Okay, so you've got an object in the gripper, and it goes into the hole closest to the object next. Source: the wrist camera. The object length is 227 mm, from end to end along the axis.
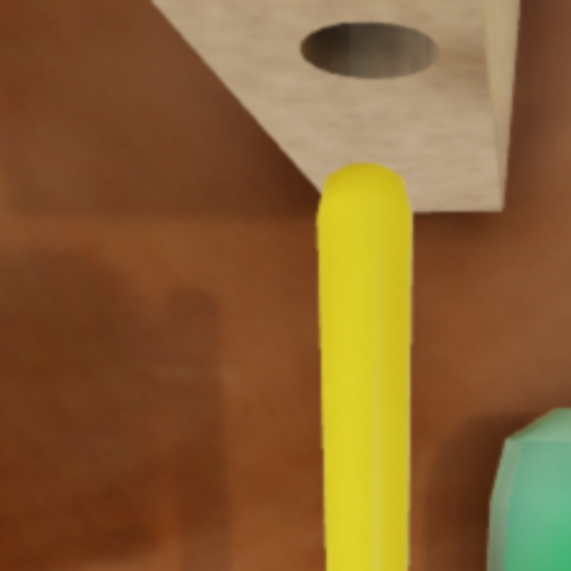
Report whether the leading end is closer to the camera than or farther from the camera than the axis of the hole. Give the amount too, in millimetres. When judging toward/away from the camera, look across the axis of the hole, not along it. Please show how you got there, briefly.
Leading end at [364, 171], hole at [369, 52]
Gap along the axis ≈ 8.0 mm
Pushed straight in, it lands at [366, 41]
Its miss has a component of 11.2 px closer to the camera
Scale that way ≈ 5.37 px/mm
Offset = 11.2 / 5.37 = 2.1 mm
Final answer: 2.1 mm closer
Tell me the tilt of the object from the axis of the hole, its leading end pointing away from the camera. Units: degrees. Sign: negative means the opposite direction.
5
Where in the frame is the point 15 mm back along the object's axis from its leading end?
[364, 377]
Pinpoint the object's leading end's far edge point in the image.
[364, 187]
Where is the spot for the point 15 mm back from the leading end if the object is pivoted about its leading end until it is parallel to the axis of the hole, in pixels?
[361, 378]
